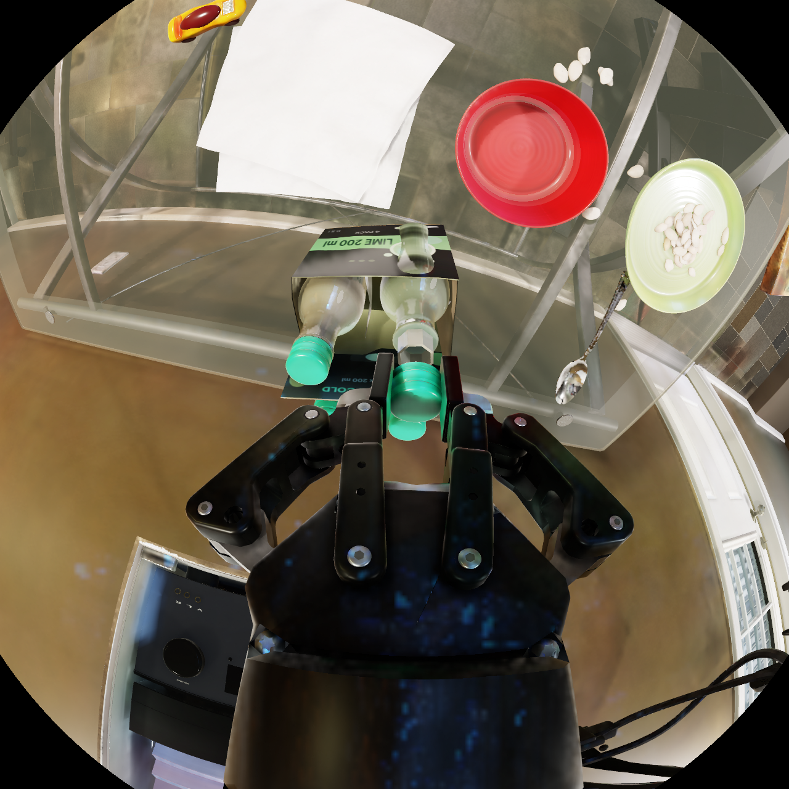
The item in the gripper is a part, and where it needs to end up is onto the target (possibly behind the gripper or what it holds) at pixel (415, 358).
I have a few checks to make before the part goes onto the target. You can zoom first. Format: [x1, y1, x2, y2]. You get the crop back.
[350, 310, 490, 450]
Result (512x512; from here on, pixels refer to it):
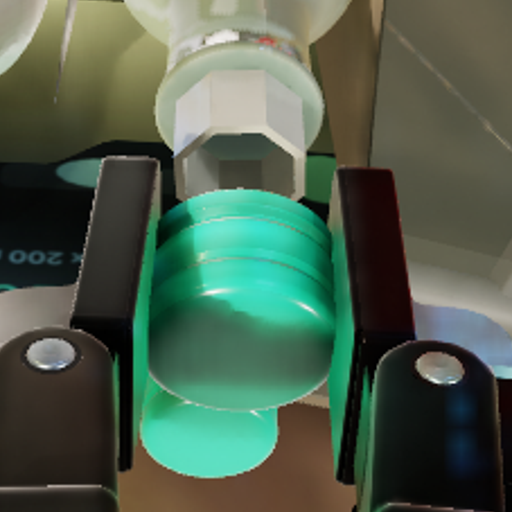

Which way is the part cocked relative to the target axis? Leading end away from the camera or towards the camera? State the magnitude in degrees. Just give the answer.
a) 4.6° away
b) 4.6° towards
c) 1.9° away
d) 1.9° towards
d

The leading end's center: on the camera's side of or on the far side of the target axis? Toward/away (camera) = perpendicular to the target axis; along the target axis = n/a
camera's side

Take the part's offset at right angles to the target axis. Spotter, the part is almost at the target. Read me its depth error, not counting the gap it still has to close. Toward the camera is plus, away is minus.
+4.3 mm
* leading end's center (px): (240, 257)
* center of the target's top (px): (240, 176)
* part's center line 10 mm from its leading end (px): (240, 315)
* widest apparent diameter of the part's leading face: 195 px
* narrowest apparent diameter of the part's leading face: 132 px
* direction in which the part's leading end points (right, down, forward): [0.05, -0.76, 0.65]
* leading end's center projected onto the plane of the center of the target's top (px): (240, 154)
